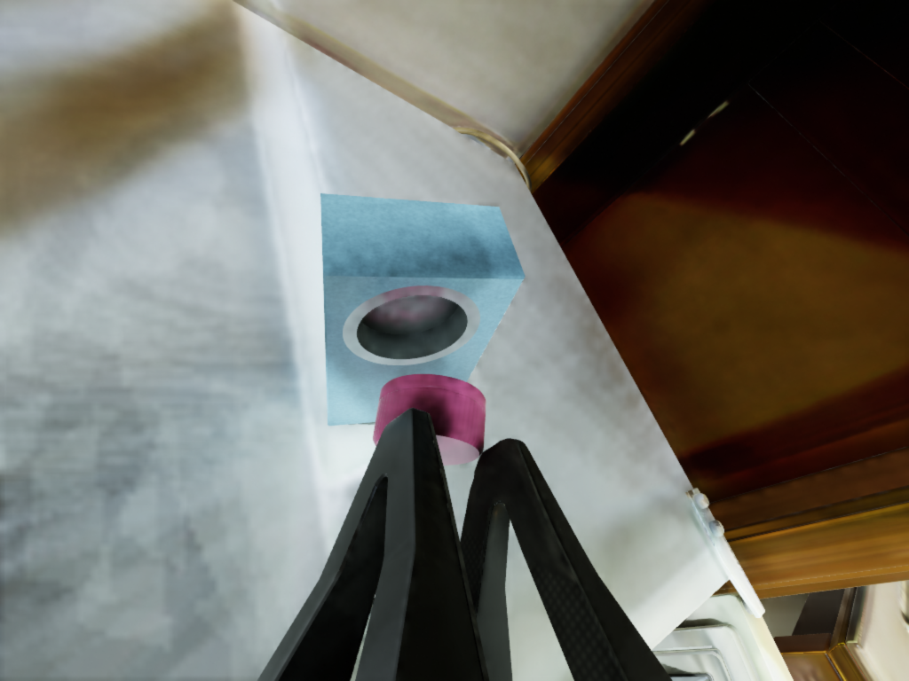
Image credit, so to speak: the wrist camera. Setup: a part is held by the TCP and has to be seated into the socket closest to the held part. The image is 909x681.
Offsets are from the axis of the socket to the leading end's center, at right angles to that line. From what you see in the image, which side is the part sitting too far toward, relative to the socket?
The right

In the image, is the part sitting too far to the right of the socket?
Yes

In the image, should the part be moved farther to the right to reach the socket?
No

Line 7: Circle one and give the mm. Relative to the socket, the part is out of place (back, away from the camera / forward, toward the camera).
Back, away from the camera, 14 mm

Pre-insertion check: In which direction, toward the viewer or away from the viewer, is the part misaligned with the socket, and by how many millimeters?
Away from the viewer, 14 mm

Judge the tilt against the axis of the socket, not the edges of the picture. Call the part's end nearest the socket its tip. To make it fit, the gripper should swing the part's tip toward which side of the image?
Left

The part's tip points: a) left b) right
b

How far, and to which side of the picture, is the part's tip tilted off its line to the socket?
15° to the right
